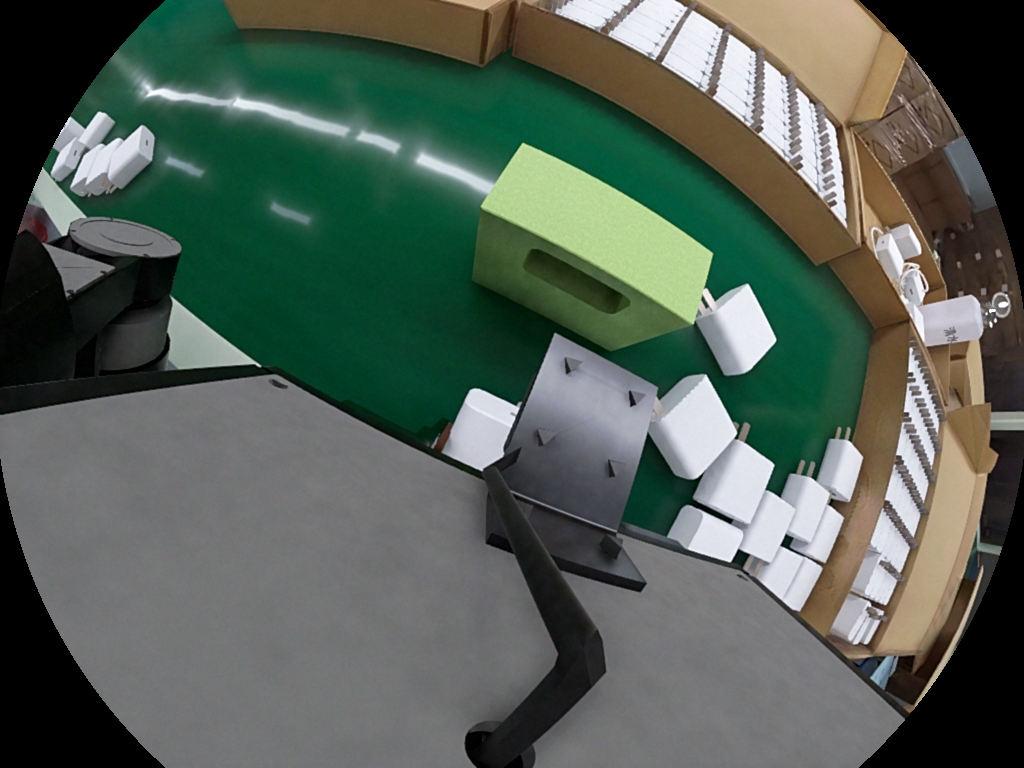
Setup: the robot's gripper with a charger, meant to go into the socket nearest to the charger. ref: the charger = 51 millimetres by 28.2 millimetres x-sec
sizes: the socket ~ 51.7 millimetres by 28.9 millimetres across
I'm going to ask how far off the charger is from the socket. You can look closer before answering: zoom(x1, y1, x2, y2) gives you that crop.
zoom(410, 260, 710, 560)
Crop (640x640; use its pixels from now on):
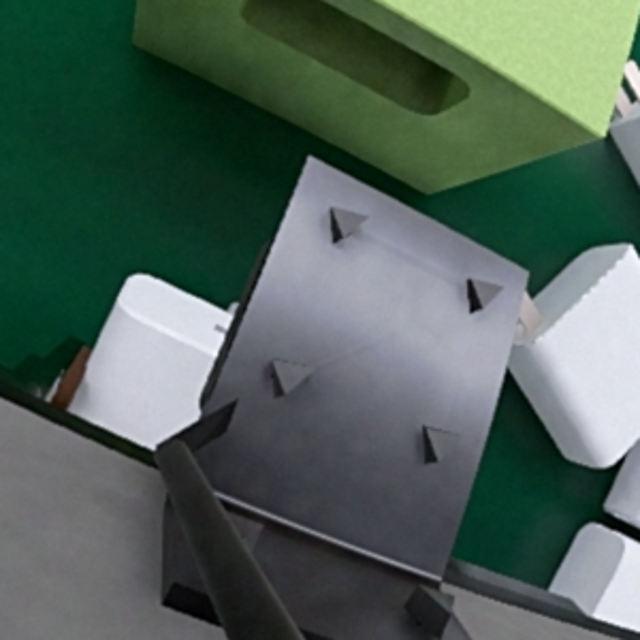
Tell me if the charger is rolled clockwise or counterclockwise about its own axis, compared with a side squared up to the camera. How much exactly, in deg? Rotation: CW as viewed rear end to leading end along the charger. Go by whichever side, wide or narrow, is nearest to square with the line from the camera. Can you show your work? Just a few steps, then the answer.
Across its leading end, its midline runs from (125, 283) to (342, 385)
Square to the camera, that would run from (129, 279) to (343, 392)
So it's rolled about 9° clockwise
Final answer: 9° clockwise
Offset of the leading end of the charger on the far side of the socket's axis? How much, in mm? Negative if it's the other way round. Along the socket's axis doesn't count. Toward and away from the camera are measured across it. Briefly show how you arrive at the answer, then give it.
Leading end at (236, 336), socket at (351, 50)
Gap along the axis ≈ 65.8 mm
Pushed straight in, it lands at (358, 67)
Its miss has a component of 13.0 px away from the camera
Scale that way ≈ 1.84 px/mm
Offset = 13.0 / 1.84 = 7.1 mm
Final answer: 7.1
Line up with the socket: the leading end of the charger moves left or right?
Left
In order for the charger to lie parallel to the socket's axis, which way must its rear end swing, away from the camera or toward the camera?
Toward
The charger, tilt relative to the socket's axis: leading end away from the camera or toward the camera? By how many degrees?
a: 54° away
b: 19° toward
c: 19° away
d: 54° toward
b
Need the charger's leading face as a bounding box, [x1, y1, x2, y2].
[120, 272, 345, 405]
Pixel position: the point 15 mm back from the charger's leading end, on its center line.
(204, 395)
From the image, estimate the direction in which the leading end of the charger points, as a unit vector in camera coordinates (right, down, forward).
[0.44, -0.87, -0.23]
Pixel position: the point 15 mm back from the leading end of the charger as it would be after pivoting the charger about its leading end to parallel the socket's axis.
(205, 401)
